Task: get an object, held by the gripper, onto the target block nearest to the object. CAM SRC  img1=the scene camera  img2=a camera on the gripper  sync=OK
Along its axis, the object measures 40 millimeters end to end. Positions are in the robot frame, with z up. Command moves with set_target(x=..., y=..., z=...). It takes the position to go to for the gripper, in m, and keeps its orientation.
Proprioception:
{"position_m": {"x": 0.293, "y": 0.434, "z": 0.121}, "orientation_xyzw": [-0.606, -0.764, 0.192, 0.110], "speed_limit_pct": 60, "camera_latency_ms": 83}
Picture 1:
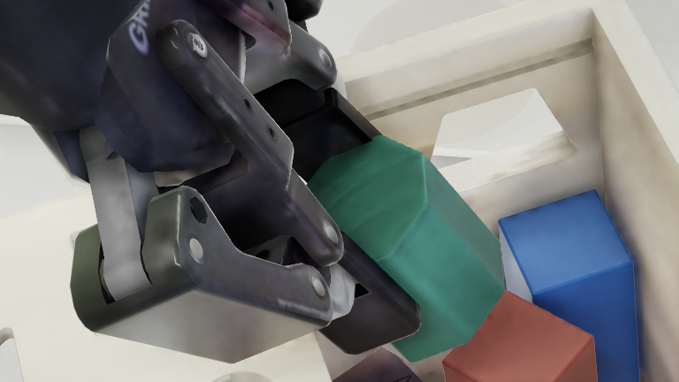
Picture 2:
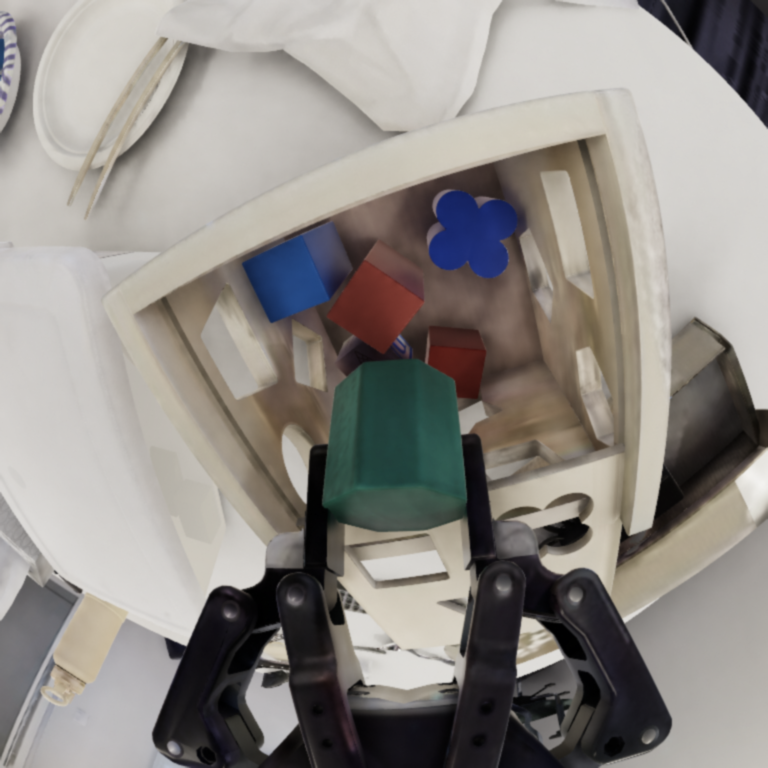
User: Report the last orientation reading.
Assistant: [-0.606, -0.764, 0.192, 0.110]

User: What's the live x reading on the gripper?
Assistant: 0.293 m

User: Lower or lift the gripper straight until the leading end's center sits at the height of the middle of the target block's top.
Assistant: set_target(x=0.293, y=0.434, z=0.082)
